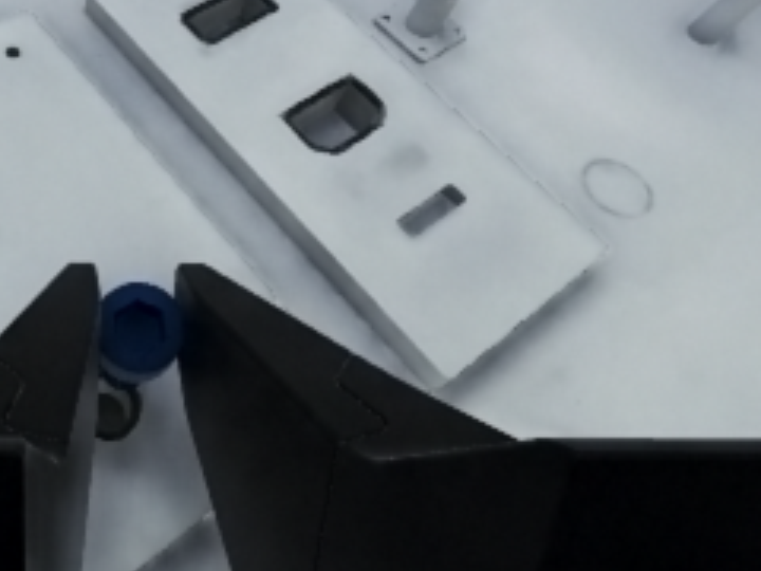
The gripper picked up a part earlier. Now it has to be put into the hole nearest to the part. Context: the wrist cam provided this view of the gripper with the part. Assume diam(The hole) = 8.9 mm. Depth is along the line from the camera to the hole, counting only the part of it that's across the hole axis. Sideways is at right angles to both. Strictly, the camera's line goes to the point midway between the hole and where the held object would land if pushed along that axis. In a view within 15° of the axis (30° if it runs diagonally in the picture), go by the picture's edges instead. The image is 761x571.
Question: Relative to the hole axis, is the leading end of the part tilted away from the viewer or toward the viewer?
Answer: Away
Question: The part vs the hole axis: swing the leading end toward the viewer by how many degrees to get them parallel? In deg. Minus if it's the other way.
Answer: 6
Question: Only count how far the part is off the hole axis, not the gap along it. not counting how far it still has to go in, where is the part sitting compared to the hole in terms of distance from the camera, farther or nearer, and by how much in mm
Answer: farther, 5.3 mm
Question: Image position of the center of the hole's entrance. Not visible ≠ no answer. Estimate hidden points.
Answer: [106, 403]
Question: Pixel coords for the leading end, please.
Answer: [122, 365]
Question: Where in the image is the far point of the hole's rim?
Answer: [115, 379]
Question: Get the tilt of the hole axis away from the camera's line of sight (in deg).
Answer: 16
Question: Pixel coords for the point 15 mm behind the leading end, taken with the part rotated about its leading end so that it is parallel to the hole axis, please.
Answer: [134, 336]
